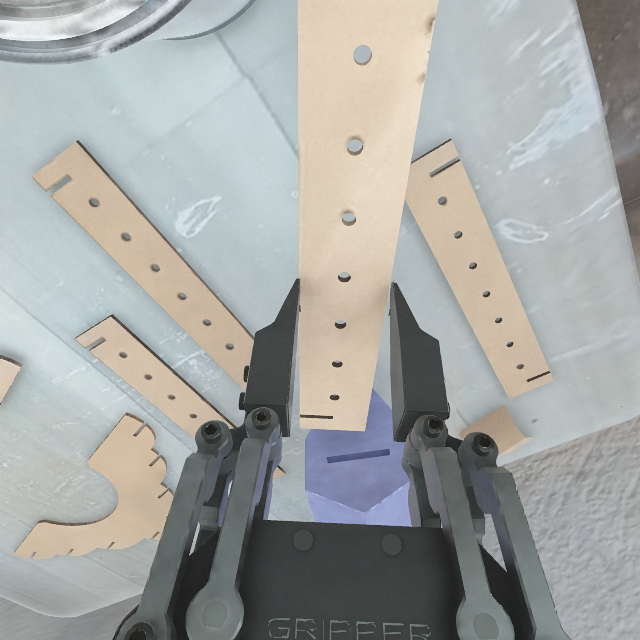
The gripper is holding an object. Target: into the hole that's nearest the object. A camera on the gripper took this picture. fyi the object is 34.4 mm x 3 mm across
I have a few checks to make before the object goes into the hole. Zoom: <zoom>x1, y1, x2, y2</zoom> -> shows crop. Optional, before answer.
<zoom>190, 170, 530, 510</zoom>
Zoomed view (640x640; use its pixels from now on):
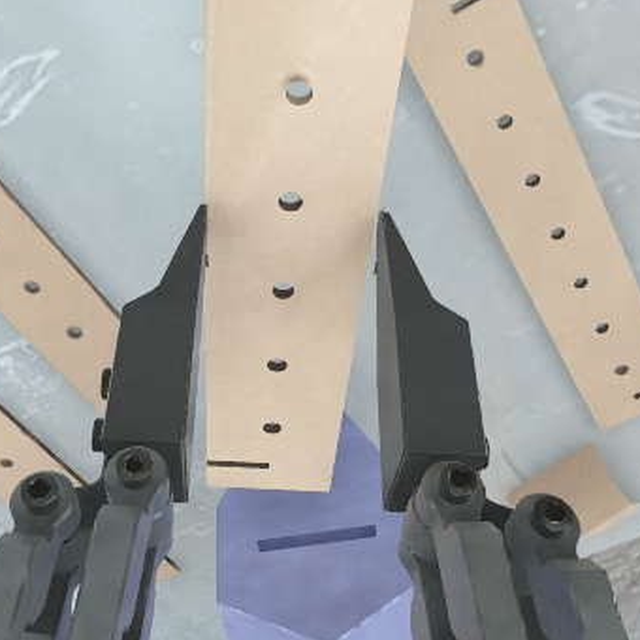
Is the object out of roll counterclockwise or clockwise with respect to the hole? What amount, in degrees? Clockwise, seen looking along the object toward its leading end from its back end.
Clockwise, 4 deg
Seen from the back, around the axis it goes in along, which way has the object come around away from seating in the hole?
Clockwise
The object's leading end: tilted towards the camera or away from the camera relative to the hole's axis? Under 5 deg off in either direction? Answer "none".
Away
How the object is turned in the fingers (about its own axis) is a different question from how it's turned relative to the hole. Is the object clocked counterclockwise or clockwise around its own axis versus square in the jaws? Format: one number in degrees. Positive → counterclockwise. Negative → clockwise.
0
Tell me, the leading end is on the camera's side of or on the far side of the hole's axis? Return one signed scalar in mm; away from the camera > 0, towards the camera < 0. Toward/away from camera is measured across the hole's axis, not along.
+2
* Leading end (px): (268, 484)
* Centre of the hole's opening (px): (316, 538)
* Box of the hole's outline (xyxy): [256, 524, 377, 552]
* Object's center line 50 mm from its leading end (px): (277, 366)
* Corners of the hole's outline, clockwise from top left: (256, 540), (375, 524), (377, 536), (257, 552)
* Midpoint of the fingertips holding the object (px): (290, 214)
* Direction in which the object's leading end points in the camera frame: [-0.03, 0.73, 0.68]
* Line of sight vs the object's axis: 34 deg
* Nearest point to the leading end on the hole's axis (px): (304, 482)
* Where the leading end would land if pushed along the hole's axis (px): (281, 540)
